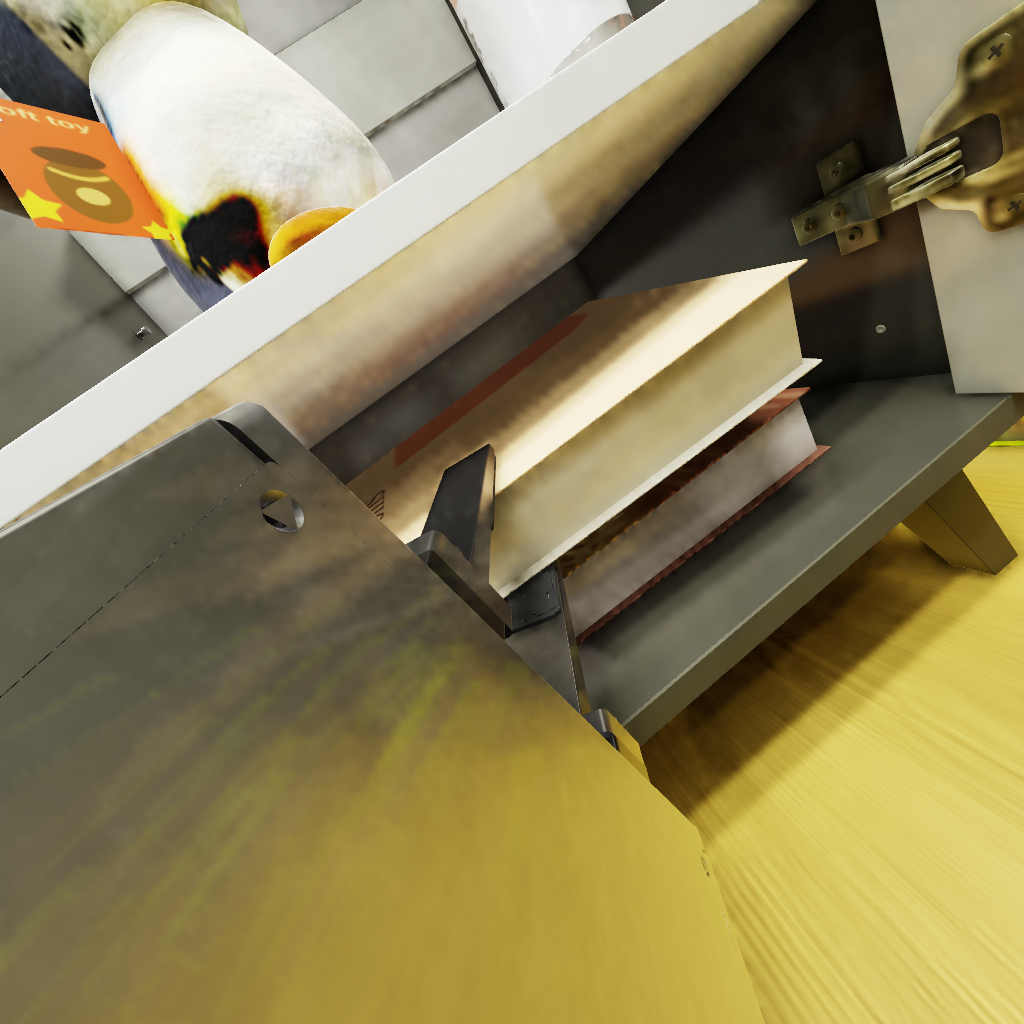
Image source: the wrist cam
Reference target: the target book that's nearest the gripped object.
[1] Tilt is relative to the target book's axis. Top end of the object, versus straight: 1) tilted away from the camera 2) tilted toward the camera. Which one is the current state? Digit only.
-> 2

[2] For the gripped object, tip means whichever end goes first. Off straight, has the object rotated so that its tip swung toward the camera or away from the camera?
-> Away from the camera

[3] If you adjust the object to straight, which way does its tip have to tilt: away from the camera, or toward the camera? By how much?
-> Toward the camera, 11 degrees

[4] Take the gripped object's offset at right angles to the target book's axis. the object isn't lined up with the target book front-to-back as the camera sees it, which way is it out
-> forward, toward the camera

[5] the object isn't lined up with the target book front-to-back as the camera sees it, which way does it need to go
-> back, away from the camera

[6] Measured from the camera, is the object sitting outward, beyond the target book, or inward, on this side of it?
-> Inward

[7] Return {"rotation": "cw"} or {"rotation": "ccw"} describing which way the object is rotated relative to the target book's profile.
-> {"rotation": "cw"}

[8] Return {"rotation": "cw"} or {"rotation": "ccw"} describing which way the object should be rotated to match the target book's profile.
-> {"rotation": "ccw"}

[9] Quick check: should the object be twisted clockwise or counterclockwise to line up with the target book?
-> counterclockwise
